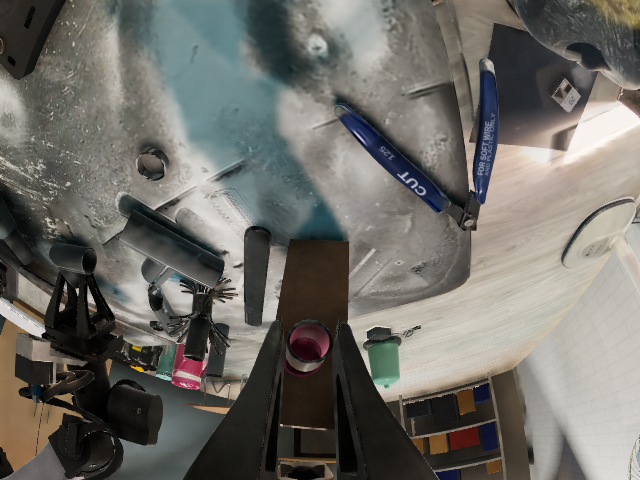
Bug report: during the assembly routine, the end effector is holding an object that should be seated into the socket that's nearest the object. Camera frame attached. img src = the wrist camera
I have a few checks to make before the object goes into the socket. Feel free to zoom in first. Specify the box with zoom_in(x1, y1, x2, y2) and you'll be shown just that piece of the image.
zoom_in(260, 300, 370, 410)
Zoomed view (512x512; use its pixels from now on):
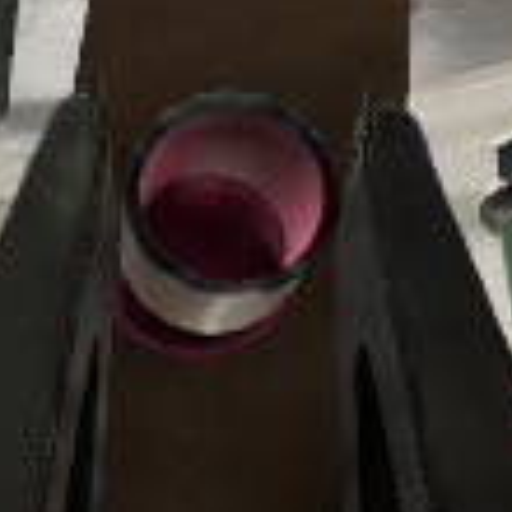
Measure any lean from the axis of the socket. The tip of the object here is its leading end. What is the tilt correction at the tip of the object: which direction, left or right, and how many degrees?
Right, 7°
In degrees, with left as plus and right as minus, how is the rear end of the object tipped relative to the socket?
-7°
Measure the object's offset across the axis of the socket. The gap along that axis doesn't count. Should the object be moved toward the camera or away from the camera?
away from the camera
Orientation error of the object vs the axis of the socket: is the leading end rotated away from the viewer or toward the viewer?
away
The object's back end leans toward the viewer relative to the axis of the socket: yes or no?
yes
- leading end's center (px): [209, 246]
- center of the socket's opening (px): [195, 262]
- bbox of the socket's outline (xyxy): [106, 181, 284, 347]
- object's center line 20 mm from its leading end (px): [227, 203]
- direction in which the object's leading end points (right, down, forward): [-0.13, 0.57, 0.81]
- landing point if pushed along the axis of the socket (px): [223, 307]
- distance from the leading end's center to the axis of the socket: 7.0 mm
